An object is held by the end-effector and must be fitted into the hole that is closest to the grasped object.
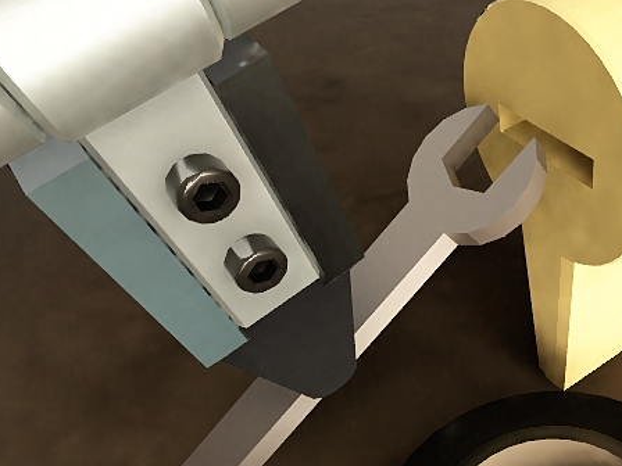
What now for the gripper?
Tilt the object's back end 22 degrees toward the top of the picture and 20 degrees to the near side, pivoting on its leading end. Turn it 6 degrees counterclockwise, as seen from its back end. Move the object 4.1 mm toward the bottom of the picture. Then slide it straight in.

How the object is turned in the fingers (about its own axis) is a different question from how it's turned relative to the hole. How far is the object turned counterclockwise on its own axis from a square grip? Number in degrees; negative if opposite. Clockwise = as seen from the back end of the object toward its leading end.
1
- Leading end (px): (516,127)
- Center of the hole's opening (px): (543,144)
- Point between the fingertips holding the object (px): (325,368)
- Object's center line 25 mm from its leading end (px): (410,249)
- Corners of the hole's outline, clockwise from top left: (498,103), (593,159), (592,189), (500,131)
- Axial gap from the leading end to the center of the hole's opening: 3.0 mm
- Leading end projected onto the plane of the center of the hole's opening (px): (531,120)
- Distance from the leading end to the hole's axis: 4.1 mm
